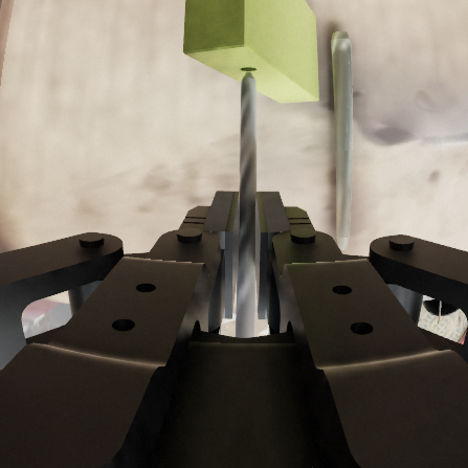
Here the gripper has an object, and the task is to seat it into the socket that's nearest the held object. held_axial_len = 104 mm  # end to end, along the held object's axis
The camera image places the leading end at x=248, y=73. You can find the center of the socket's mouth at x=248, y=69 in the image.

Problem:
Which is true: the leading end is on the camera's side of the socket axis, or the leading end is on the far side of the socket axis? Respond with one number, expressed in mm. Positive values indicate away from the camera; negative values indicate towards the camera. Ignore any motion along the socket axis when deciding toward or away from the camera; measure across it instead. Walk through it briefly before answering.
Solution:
Leading end at x=248, y=73, socket at x=248, y=69
Gap along the axis ≈ 1.3 mm
Pushed straight in, it lands at x=248, y=69
Its miss has a component of 0.2 px away from the camera
Scale that way ≈ 0.71 px/mm
Offset = 0.2 / 0.71 = 0.3 mm
Final answer: 0.3
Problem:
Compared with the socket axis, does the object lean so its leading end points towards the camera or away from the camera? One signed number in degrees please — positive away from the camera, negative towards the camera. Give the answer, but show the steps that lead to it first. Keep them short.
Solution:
If it were straight, the object would be seen about 76° from end-on
It's seen about 62° from end-on
Its back end leans 76 - 62 = 14° towards the camera, so its leading end points away from the camera
Final answer: 14
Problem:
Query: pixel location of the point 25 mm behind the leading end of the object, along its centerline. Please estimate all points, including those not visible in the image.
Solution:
x=248, y=142
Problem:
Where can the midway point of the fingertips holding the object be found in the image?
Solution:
x=247, y=231
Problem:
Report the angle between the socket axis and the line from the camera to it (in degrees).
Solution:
76
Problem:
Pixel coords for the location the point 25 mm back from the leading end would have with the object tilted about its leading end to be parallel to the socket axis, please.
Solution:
x=248, y=146
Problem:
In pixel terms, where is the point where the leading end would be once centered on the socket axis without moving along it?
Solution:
x=248, y=73
